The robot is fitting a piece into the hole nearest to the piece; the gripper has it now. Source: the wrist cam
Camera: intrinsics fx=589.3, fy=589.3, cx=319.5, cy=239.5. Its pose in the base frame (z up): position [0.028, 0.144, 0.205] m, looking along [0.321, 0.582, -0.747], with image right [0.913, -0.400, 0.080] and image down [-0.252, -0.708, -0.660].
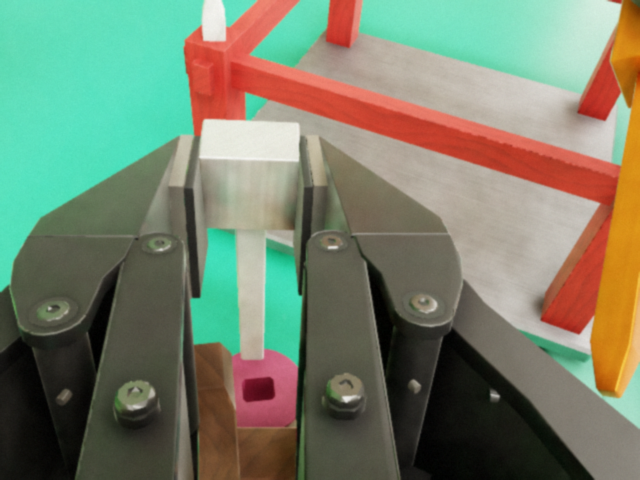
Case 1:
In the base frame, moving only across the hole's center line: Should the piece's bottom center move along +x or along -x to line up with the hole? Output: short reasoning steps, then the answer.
Move right ≈ 1.9 mm, along [0.94, -0.33, 0.00]
Move farther from the camera ≈ -8.2 mm, along [0.33, 0.94, 0.00]
x: 1.9 × 0.94 + -8.2 × 0.33 = -0.9 mm
Answer: -x
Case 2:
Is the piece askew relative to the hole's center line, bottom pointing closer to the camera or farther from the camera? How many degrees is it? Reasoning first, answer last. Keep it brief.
Bottom at (252, 356)
50 mm back along its center line: (251, 253)
If it were straight, that would be at (251, 252)
The difference has a component of 0.2 px closer to the camera
At about 3.1 px/mm, that's 0.2 / 3.1 = 0.1 mm
Its tail end leans asin(0.1 / 50) = 0° that way
Answer: 0°
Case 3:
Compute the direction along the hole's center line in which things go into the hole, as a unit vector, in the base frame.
[0.00, 0.00, -1.00]
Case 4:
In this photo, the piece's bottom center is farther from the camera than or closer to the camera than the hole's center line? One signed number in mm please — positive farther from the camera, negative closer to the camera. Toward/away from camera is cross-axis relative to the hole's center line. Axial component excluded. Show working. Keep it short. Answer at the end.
Bottom at (252, 356), hole at (258, 389)
Gap along the axis ≈ 5.7 mm
Pushed straight in, it lands at (252, 365)
Its miss has a component of 23.8 px farther from the camera
Scale that way ≈ 2.89 px/mm
Offset = 23.8 / 2.89 = 8.2 mm
Answer: 8.2
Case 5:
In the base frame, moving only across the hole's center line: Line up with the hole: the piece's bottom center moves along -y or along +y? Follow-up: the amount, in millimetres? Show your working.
Move right ≈ 1.9 mm, along [0.94, -0.33, 0.00]
Move farther from the camera ≈ -8.2 mm, along [0.33, 0.94, 0.00]
y: 1.9 × -0.33 + -8.2 × 0.94 = -8.3 mm
Answer: 8.3 mm -y
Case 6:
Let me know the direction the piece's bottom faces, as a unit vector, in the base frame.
[0.00, 0.00, -1.00]
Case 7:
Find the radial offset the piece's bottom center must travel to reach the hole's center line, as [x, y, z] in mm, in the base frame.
[-1.0, -8.4, 0.0]
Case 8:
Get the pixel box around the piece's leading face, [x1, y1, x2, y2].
[240, 351, 263, 361]
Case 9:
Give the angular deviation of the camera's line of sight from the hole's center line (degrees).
27
